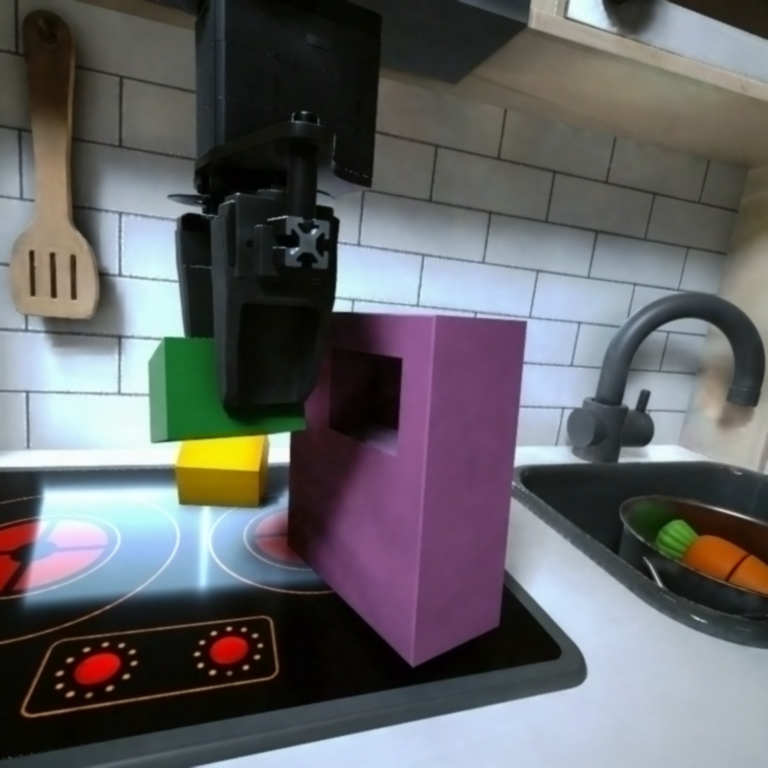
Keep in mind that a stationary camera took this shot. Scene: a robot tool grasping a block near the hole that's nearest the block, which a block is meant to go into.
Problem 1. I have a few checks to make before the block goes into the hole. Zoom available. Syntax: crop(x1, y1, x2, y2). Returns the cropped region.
crop(140, 210, 570, 640)
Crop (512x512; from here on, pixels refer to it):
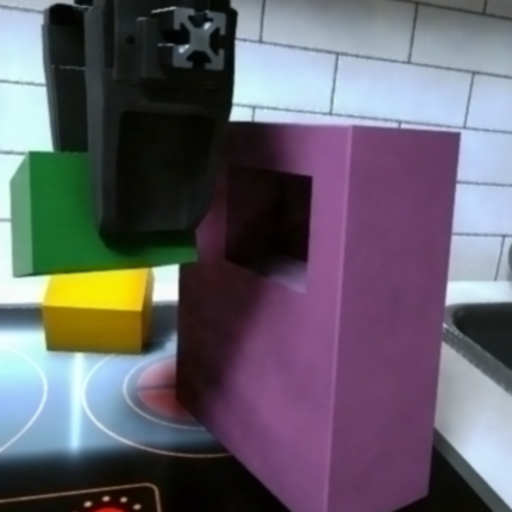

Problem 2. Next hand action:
Tilt the block's back end 4° to the near side, pivoting on its leading end. Turn it 15° clockwise, as seen from its back end. Move the block 2.9 mm toward the bottom of the picture and 9.2 mm to the near side. Then slide it straight in.

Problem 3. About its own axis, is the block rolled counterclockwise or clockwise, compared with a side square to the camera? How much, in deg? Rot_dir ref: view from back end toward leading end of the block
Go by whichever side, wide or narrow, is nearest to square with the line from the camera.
6° counterclockwise

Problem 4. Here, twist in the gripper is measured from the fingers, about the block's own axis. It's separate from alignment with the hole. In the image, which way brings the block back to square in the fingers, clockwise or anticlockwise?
clockwise

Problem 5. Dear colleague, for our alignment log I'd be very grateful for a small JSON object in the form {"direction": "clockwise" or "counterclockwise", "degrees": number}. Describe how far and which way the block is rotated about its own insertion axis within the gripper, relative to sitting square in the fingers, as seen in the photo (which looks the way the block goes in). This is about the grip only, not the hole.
{"direction": "counterclockwise", "degrees": 21}
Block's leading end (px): (167, 217)
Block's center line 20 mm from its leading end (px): (91, 219)
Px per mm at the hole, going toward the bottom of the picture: 3.5
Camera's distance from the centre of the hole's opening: 16.2 cm
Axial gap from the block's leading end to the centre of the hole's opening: 24.9 mm
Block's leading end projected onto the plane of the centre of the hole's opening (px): (246, 213)
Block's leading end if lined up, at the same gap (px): (182, 227)
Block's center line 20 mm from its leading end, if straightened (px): (93, 220)
